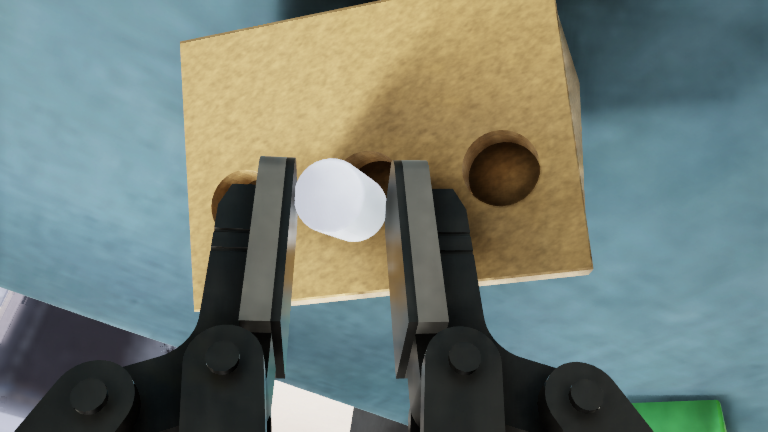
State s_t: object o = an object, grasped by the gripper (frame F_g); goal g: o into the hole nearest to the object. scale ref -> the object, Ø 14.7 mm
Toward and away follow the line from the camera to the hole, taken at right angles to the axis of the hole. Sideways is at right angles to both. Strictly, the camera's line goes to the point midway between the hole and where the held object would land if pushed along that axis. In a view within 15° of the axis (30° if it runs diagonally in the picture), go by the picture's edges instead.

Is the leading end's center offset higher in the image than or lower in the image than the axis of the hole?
lower
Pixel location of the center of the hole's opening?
(366, 187)
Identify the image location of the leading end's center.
(355, 208)
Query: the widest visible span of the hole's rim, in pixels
74 px
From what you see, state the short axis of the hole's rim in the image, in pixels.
70 px
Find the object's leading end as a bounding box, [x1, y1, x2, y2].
[323, 175, 388, 242]
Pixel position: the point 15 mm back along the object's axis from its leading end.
(334, 198)
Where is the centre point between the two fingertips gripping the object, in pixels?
(342, 213)
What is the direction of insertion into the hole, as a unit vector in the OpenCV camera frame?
[0.24, 0.12, 0.96]
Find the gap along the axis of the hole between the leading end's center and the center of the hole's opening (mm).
2.1 mm
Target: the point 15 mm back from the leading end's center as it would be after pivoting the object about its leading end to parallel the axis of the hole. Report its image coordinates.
(334, 198)
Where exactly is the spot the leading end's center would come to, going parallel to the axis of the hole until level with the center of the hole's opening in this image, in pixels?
(358, 210)
